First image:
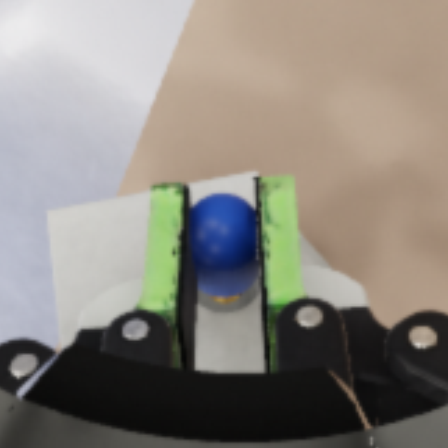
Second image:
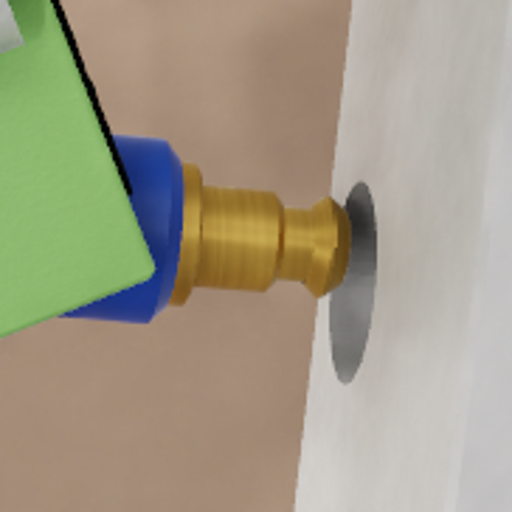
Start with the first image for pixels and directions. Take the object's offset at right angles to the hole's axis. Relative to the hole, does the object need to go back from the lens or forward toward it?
Back from the lens, 3.4 mm.

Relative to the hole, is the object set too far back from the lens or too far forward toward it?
Too far forward toward the lens, 3.4 mm.

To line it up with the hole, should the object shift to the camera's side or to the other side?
the other side
